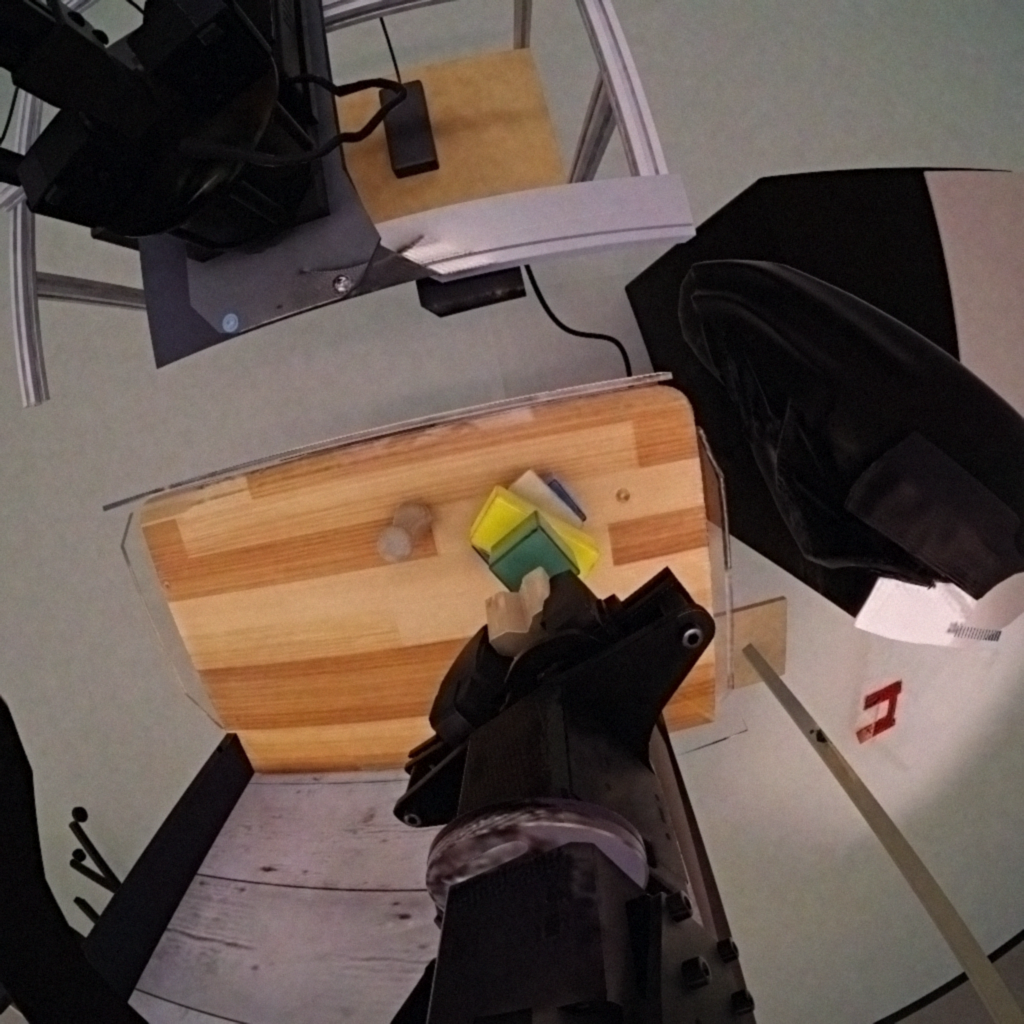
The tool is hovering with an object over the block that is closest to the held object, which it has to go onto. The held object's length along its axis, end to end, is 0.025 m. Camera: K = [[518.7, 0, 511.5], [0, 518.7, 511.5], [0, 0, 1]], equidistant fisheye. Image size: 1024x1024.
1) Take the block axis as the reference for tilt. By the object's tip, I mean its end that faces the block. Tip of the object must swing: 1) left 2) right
2
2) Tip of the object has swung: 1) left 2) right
1
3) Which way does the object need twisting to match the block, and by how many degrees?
Counterclockwise, 8°
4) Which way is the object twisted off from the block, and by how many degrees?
Clockwise, 8°
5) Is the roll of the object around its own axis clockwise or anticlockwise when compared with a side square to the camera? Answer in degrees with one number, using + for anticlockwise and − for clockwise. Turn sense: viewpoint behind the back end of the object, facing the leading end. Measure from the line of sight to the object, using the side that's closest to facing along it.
21
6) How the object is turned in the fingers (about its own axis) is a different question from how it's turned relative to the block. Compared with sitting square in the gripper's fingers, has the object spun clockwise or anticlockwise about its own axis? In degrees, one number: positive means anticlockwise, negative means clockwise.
-8
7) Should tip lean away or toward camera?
away
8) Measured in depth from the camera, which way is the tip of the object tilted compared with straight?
Toward the camera
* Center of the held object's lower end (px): (529, 606)
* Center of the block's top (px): (534, 571)
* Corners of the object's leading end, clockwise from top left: (482, 600), (540, 564), (574, 611), (519, 644)
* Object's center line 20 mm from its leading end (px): (537, 638)
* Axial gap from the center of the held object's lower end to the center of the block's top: 36.7 mm
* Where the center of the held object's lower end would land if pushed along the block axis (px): (526, 571)
